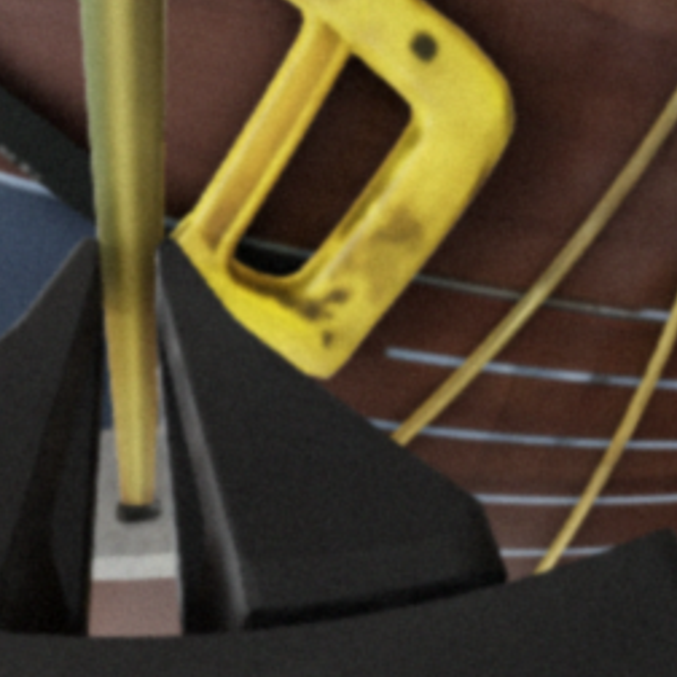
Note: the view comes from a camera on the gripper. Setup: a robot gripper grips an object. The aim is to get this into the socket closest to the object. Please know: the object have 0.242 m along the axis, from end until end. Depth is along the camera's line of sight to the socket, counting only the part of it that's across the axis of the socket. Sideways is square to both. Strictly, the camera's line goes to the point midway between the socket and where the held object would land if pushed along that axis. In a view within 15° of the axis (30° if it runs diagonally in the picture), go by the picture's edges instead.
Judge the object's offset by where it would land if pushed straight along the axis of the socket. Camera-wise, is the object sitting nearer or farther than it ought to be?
nearer
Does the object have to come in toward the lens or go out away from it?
out
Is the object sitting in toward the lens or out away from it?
in
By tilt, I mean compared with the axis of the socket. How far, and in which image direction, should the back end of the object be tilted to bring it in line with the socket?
7° to the left
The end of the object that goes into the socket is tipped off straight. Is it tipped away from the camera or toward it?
away
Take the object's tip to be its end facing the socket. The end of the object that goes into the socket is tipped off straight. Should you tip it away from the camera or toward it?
toward
